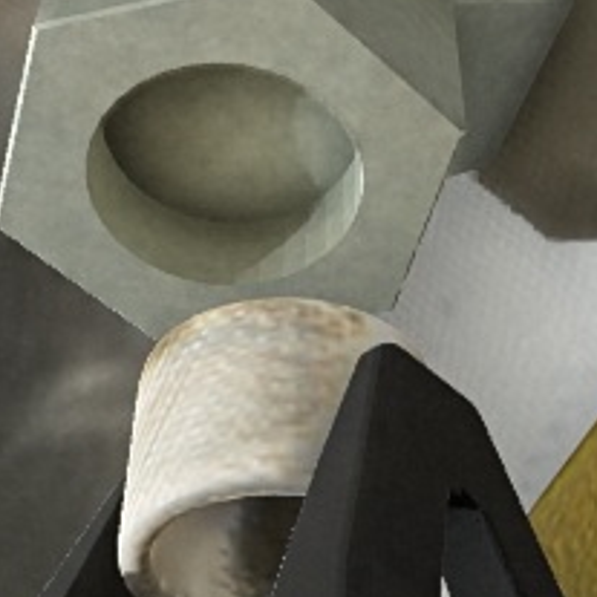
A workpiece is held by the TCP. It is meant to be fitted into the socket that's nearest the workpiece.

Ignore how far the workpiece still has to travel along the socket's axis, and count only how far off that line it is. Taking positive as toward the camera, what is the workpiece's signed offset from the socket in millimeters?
-1.8 mm
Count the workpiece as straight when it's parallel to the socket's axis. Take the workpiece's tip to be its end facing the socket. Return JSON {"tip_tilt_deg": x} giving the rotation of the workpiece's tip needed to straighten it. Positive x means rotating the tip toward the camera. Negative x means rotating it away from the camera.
{"tip_tilt_deg": -9}
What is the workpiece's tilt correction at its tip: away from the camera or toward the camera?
The tip needs 9° away from the camera.
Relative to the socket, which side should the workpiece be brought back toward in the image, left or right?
Left
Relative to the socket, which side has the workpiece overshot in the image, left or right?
Right
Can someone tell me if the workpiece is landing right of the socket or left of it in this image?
It's landing right of it.
